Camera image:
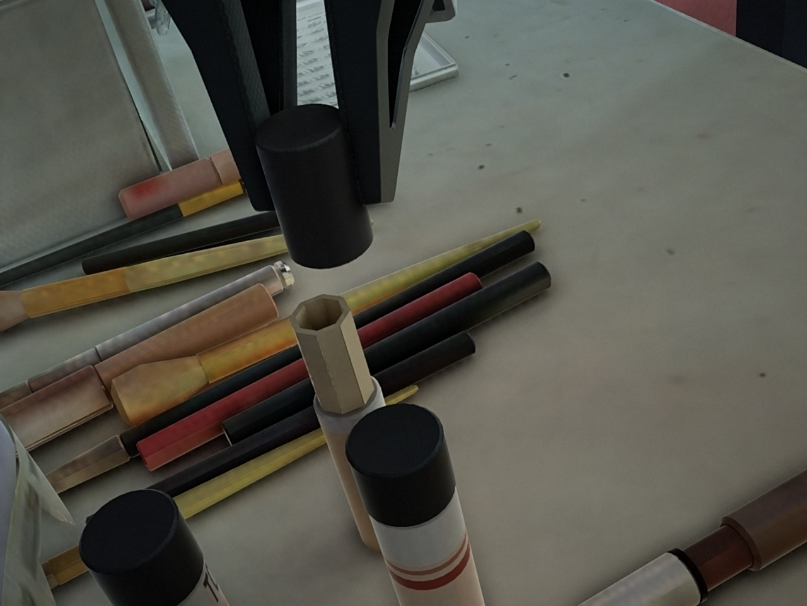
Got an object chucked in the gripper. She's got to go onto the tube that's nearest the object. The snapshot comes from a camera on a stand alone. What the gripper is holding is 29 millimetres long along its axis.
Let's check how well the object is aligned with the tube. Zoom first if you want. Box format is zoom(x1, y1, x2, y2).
zoom(110, 20, 490, 400)
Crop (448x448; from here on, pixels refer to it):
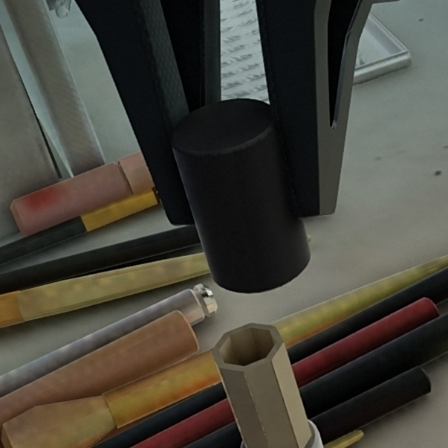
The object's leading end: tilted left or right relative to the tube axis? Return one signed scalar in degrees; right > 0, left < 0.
-1.3
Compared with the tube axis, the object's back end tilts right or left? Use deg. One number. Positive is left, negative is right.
-1.3
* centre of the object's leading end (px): [261, 264]
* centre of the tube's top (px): [247, 346]
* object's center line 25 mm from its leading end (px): [229, 144]
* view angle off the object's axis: 56.0°
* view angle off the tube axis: 52.4°
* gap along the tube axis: 17.2 mm
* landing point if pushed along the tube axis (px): [283, 336]
